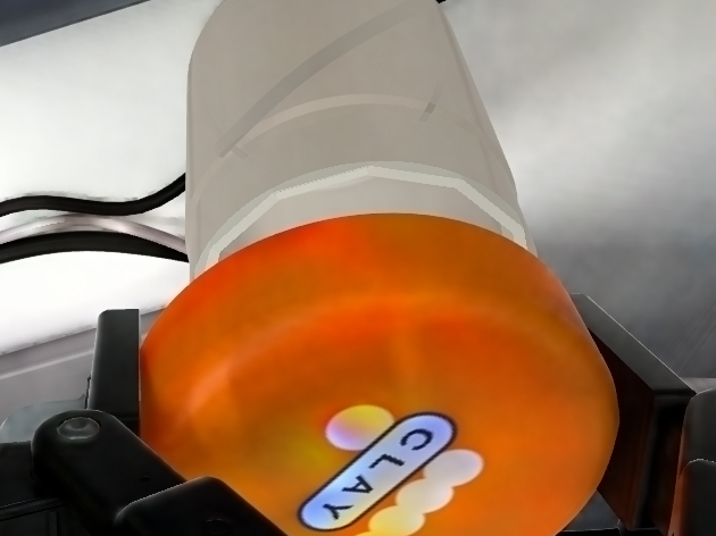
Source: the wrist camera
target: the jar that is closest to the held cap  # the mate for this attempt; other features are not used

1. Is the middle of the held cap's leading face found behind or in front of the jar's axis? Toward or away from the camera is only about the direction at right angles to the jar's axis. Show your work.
Leading end at (352, 389), jar at (361, 302)
Gap along the axis ≈ 31.8 mm
Pushed straight on, it lands at (332, 259)
Its miss has a component of 46.8 px toward the viewer
Scale that way ≈ 3.83 px/mm
Offset = 46.8 / 3.83 = 12.2 mm
Answer: in front
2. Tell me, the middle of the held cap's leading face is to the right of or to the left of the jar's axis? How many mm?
left, 4.1 mm
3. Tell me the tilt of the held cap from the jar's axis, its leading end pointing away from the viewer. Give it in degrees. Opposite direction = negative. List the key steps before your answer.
Leading end at (352, 389)
10 mm back along its center line: (365, 437)
If it were straight, that would be at (360, 438)
The difference has a component of 0.8 px toward the viewer
At about 4.05 px/mm, that's 0.8 / 4.05 = 0.2 mm
Its rear end leans asin(0.2 / 10) = 1° that way, so its leading end points away from the viewer
Answer: +1
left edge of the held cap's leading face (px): (138, 432)
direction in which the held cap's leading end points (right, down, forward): [-0.04, -0.64, 0.77]
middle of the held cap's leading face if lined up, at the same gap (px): (385, 432)
